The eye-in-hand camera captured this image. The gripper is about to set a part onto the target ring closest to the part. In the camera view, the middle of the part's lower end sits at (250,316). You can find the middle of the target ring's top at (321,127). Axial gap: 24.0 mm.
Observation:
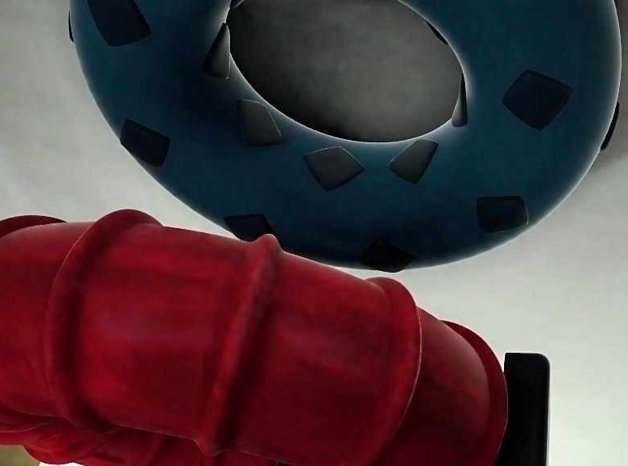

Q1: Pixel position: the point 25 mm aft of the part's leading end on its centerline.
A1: (209,460)
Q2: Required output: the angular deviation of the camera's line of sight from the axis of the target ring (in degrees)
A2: 45°
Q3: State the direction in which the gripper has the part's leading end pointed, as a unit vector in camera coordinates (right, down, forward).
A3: [0.19, -0.89, 0.43]
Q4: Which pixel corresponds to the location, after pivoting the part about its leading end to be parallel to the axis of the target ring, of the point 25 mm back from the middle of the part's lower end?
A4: (204,449)
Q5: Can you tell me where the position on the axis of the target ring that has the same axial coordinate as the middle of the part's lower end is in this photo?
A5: (285,234)
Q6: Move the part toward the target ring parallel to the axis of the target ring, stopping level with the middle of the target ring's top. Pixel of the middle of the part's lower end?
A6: (285,214)
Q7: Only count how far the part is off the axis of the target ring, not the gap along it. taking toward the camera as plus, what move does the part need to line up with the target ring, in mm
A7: +25.5 mm
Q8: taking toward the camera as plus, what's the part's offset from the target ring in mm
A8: -25.5 mm
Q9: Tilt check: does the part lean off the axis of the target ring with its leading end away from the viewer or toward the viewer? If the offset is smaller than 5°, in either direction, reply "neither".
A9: Toward
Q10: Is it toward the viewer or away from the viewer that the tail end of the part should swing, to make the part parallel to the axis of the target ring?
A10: Toward
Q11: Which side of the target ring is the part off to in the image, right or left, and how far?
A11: Left, 1.0 mm
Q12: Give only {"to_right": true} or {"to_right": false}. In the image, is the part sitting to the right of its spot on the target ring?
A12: {"to_right": false}
